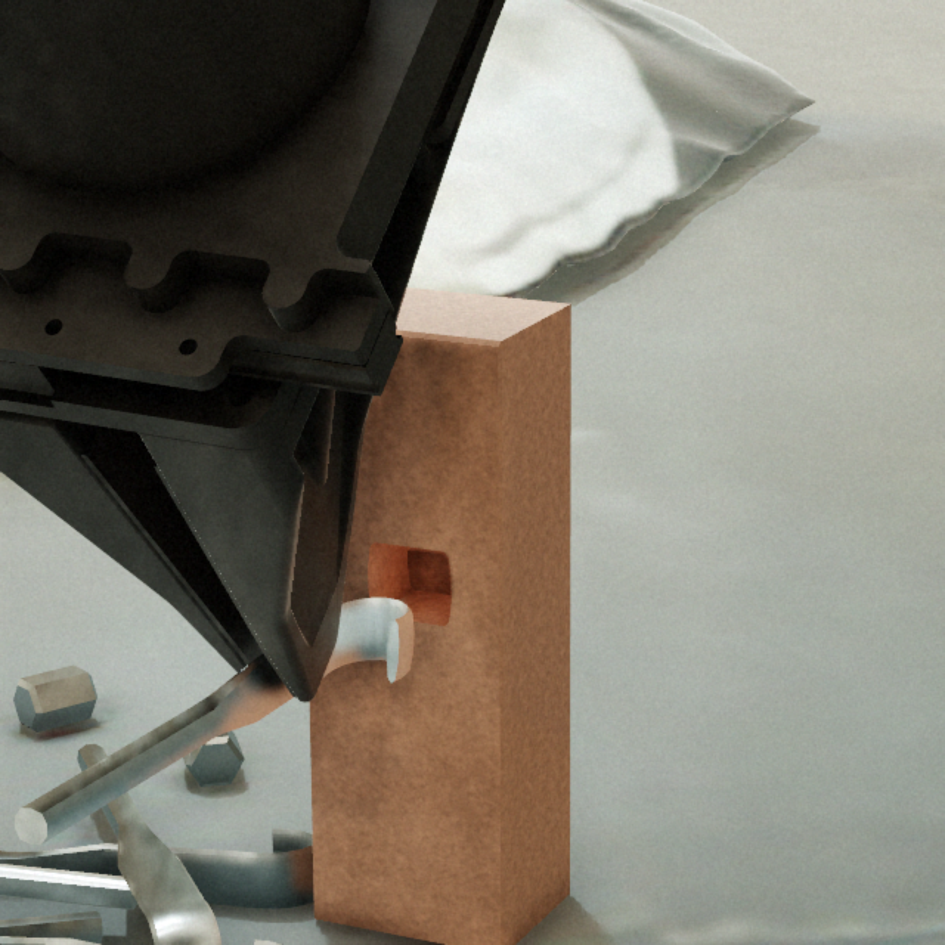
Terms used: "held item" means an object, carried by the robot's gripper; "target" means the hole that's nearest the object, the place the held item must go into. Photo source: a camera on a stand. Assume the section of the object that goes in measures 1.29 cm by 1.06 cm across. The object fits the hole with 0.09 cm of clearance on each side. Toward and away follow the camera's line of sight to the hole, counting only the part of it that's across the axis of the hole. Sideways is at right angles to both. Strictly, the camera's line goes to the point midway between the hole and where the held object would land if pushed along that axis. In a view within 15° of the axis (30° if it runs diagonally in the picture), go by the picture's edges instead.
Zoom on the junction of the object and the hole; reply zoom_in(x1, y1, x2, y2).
zoom_in(220, 440, 530, 750)
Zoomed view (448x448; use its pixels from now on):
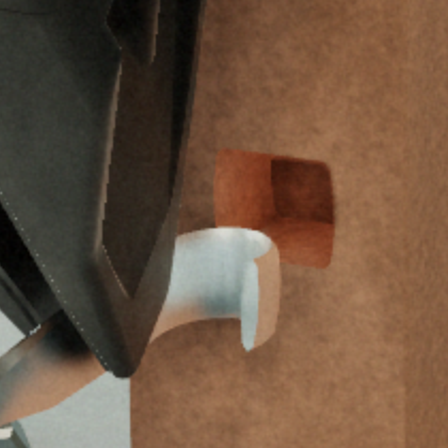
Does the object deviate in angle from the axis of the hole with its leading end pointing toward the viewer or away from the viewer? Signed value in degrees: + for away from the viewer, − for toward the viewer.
1
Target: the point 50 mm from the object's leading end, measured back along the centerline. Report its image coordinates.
(30, 409)
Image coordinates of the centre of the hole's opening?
(273, 208)
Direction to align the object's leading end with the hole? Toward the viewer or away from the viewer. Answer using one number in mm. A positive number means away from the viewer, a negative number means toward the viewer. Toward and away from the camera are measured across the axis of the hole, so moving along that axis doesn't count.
-6
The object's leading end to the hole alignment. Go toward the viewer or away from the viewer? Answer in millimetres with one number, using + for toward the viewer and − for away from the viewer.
6
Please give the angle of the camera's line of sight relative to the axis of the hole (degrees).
32 degrees
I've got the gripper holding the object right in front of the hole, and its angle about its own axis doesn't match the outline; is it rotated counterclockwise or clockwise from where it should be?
It's rotated 3° clockwise from where it should be.
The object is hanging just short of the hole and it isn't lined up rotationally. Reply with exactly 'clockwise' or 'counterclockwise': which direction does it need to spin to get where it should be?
counterclockwise
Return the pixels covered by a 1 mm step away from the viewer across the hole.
7.7
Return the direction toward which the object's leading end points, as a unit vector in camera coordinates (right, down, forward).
[0.43, -0.23, 0.87]
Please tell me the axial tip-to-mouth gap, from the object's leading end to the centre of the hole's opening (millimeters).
2 mm
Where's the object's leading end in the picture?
(251, 272)
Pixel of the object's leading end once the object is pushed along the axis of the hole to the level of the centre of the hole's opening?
(259, 266)
